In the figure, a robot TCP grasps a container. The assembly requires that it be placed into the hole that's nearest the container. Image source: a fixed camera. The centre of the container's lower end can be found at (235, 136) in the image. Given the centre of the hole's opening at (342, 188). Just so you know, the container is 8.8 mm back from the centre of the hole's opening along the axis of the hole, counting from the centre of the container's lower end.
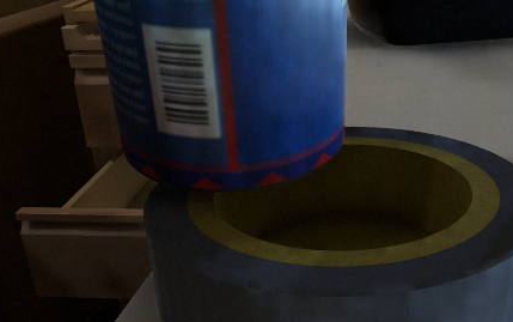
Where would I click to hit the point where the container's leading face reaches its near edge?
(230, 194)
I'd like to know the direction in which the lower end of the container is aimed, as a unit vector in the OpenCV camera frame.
[0.00, 0.81, 0.58]
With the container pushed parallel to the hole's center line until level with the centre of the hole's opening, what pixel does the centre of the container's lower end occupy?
(237, 161)
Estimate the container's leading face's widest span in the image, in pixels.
220 px
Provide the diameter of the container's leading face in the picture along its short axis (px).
101 px
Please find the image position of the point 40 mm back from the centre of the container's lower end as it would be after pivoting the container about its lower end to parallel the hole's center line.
(223, 13)
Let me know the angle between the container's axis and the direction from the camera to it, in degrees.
63 deg
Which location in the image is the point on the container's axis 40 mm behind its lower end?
(225, 17)
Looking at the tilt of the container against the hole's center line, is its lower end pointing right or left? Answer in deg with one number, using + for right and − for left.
-1
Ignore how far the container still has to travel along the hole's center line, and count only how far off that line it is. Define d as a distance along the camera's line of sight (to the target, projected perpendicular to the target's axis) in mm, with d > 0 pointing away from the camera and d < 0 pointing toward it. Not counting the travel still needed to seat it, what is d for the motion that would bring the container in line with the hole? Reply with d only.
-27.5
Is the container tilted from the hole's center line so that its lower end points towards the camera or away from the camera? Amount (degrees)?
away, 8 deg
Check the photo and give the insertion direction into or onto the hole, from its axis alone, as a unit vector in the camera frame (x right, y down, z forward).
[0.03, 0.88, 0.47]
